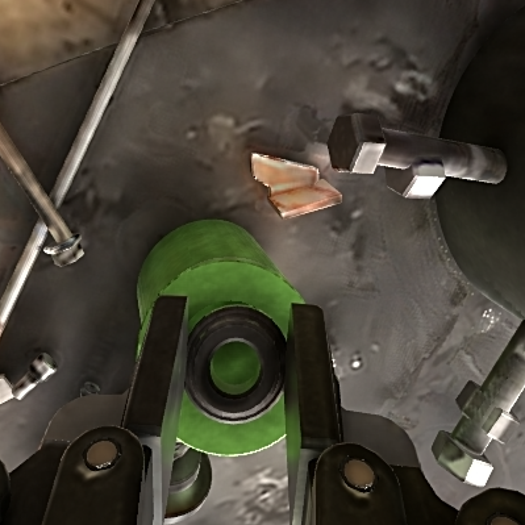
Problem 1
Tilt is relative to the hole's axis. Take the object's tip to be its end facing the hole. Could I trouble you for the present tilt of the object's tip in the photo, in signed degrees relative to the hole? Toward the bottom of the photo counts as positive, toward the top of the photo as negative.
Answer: +3.2°
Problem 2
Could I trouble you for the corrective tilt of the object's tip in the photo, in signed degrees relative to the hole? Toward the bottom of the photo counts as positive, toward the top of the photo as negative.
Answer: -3.2°
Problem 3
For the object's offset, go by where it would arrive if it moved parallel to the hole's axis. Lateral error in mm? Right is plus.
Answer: 2 mm
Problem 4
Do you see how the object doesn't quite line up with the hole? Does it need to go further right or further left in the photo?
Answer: It needs to go further left.
